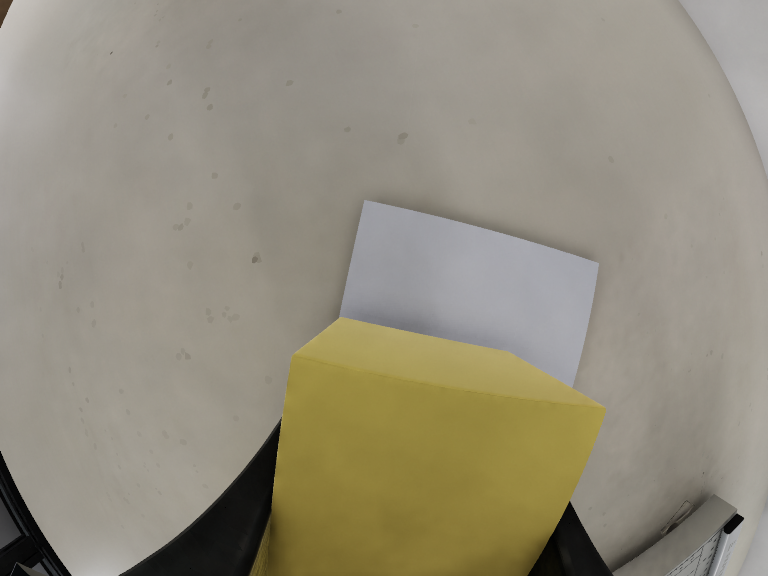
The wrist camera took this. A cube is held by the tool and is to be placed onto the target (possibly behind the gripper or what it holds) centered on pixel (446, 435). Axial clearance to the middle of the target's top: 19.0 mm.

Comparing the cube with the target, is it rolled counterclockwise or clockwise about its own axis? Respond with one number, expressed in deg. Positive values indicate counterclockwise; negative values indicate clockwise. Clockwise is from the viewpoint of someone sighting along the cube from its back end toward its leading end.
0
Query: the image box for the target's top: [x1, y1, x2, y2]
[297, 200, 599, 574]
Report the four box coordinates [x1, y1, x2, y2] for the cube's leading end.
[311, 315, 509, 493]
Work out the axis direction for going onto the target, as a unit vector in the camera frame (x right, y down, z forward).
[0.01, -0.01, 1.00]
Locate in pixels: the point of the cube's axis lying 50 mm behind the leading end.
[421, 503]
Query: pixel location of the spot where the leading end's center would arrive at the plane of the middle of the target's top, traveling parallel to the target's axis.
[404, 398]
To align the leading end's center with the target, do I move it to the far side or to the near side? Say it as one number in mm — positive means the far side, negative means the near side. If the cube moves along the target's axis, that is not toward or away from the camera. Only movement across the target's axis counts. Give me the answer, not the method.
21.4
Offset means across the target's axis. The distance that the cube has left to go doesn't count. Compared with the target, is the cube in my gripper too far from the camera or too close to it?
It's too close to the camera.
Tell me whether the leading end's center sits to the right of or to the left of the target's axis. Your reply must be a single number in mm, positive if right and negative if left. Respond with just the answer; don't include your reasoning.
-12.1
